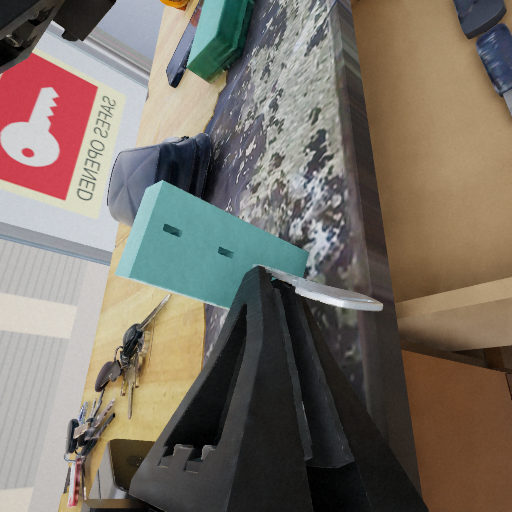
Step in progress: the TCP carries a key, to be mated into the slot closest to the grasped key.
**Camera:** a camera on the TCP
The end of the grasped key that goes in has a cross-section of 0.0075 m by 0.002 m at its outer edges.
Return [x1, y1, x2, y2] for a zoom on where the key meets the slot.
[210, 190, 340, 320]
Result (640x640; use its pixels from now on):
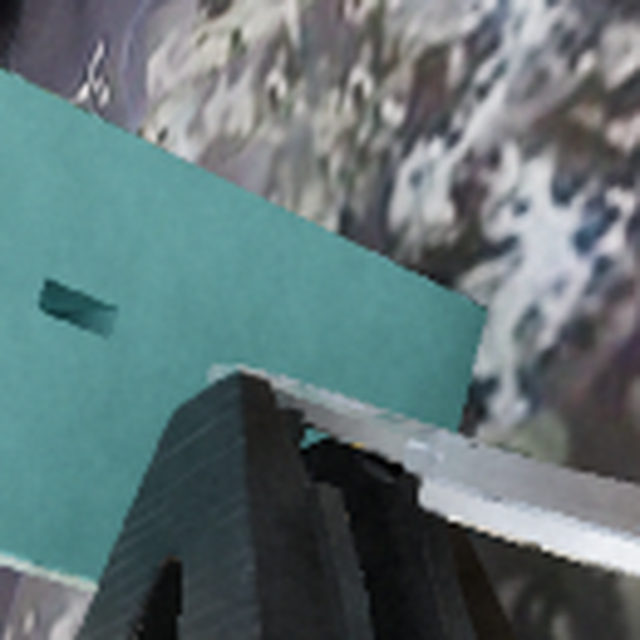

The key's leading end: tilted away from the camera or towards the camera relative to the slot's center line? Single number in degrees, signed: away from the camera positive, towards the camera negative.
6

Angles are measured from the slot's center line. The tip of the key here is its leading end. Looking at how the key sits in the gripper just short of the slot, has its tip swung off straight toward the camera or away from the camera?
Its tip has swung 6° away from the camera.

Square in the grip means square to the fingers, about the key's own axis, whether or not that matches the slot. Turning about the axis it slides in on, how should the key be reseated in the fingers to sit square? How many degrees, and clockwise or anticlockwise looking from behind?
10 degrees clockwise

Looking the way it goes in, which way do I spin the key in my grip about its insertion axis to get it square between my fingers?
Clockwise

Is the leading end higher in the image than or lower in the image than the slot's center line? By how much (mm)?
Lower, 5.7 mm

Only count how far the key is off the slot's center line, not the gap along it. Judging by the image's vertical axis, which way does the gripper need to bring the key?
Up

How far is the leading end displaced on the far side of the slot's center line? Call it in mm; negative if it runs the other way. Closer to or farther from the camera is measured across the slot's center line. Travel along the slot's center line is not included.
-0.5

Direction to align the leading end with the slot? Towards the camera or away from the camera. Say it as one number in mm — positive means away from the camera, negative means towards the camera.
0.5

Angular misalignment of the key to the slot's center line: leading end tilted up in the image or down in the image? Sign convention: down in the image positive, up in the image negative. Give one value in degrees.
-9

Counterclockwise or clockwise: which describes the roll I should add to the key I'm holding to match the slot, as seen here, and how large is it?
Clockwise, 12°.

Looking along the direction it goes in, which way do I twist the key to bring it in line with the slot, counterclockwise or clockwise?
Twist it 12° clockwise.

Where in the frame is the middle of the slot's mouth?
(78, 309)

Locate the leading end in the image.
(220, 371)

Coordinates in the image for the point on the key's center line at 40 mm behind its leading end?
(514, 480)

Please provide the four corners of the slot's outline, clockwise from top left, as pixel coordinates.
(46, 277), (119, 308), (109, 339), (36, 309)

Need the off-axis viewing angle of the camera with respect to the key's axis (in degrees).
31°

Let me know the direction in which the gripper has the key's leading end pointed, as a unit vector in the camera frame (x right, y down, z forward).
[-0.48, -0.15, 0.86]

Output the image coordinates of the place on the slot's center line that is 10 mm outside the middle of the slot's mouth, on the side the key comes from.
(133, 307)

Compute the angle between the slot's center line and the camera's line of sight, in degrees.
31°

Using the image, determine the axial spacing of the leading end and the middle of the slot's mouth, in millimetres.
24.4 mm

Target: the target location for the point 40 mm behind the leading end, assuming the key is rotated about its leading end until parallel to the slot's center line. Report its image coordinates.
(570, 380)

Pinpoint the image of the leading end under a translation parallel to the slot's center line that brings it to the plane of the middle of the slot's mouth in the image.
(74, 368)
